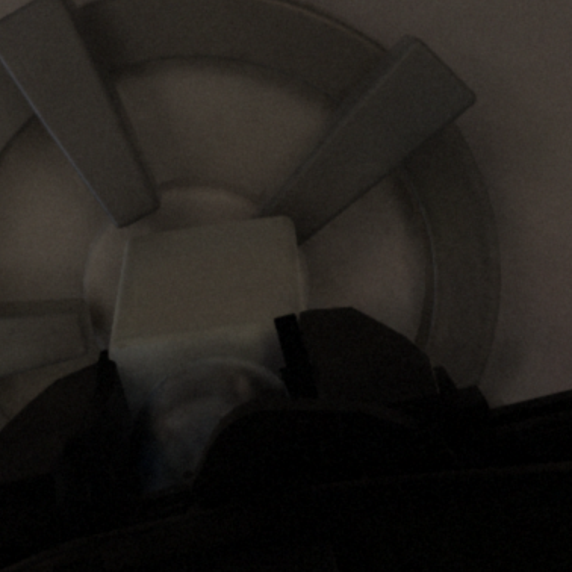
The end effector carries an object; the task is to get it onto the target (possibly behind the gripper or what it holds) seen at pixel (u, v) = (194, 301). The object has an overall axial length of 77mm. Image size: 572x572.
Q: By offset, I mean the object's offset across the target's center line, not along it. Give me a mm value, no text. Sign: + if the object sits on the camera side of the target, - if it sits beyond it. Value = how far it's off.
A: 4
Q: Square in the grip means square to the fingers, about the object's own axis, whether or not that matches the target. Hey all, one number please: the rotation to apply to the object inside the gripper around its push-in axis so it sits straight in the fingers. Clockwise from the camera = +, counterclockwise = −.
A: -7°
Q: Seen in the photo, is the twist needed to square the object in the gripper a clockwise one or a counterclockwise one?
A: It's a counterclockwise twist.
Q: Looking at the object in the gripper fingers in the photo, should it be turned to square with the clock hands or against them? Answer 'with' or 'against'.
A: against
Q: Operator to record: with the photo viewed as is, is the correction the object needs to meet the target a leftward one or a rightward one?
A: Leftward
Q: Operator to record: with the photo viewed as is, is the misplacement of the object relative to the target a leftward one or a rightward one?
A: Rightward
